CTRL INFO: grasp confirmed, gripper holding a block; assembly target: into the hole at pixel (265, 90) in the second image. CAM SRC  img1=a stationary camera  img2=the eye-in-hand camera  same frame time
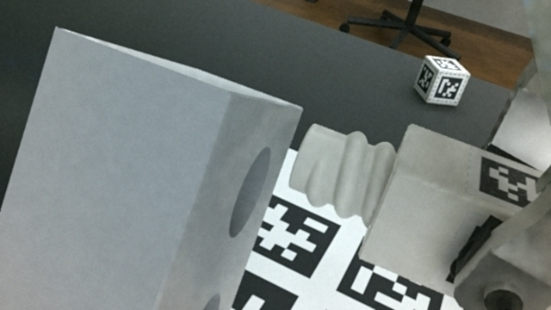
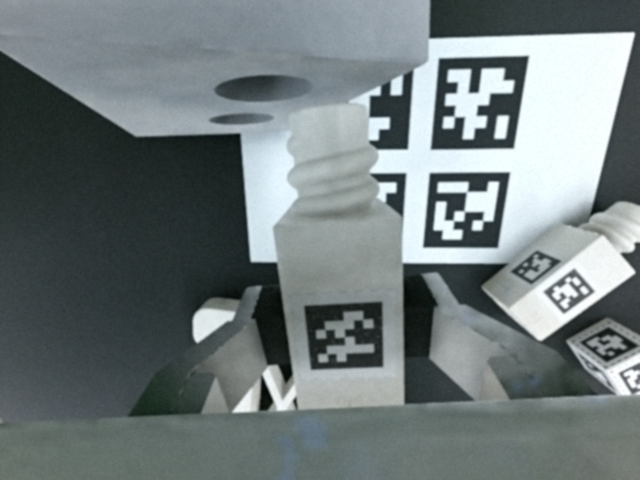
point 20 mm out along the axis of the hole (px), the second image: (274,166)
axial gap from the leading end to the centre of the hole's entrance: 0.008 m
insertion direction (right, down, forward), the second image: [-0.08, -0.96, -0.26]

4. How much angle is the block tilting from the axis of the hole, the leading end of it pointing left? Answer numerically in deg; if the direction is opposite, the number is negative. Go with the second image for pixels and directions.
1

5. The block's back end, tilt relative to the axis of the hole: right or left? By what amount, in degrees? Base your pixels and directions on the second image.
right, 1 deg

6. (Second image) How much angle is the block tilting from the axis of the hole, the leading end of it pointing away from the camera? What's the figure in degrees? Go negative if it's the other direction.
-1
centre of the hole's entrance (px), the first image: (250,192)
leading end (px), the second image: (327,111)

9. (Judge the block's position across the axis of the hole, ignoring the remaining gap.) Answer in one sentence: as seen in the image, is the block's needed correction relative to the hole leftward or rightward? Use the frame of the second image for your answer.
Its needed correction is leftward.

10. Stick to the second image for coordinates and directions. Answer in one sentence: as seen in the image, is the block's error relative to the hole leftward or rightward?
Its error is rightward.
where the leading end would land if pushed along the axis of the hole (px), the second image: (325,77)
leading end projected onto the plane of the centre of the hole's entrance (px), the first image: (276,146)

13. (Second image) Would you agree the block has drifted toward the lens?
Yes

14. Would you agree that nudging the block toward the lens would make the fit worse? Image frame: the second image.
Yes
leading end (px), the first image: (301,155)
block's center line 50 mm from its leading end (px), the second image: (341,289)
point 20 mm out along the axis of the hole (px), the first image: (319,220)
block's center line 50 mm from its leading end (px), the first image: (470,222)
